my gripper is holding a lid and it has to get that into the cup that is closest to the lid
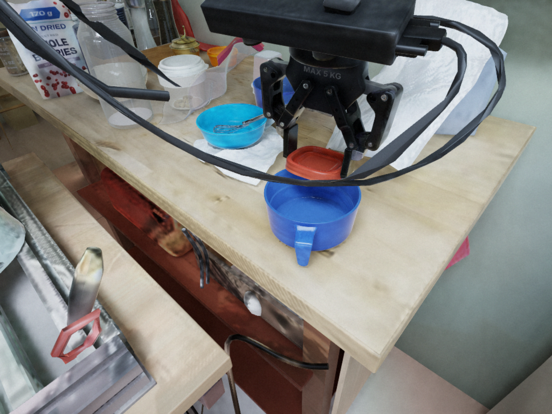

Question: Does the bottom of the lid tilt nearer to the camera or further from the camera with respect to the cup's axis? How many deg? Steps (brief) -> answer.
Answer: If it were straight, the lid would be seen about 57° from end-on
It's seen about 64° from end-on
Its back end leans 64 - 57 = 7° further from the camera, so its bottom points nearer to the camera
Final answer: Nearer, 7°

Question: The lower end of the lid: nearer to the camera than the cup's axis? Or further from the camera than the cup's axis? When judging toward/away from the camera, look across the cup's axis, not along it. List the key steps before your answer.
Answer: Bottom at [318, 167], cup at [311, 190]
Gap along the axis ≈ 9.1 mm
Pushed straight in, it lands at [317, 174]
Its miss has a component of 16.4 px further from the camera
Scale that way ≈ 0.51 px/mm
Offset = 16.4 / 0.51 = 32.2 mm
Final answer: Further

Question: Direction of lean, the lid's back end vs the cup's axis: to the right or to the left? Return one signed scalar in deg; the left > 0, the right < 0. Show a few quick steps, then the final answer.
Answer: Bottom at [318, 167]
10 mm back along its center line: [319, 160]
If it were straight, that would be at [318, 160]
The difference has a component of 0.8 px to the right
At about 0.88 px/mm, that's 0.8 / 0.88 = 0.9 mm
Its back end leans asin(0.9 / 10) = 5° that way, so its bottom points to the left
Final answer: -5

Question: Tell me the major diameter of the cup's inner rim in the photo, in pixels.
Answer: 93 px

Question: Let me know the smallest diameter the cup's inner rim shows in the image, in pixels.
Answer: 56 px

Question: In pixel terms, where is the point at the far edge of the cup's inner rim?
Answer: [313, 165]

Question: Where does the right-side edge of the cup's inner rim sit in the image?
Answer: [359, 192]

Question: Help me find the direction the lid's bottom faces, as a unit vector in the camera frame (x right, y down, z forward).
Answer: [-0.07, 0.83, 0.56]

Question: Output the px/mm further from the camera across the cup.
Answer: 0.5

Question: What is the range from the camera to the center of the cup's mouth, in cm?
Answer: 37.1 cm
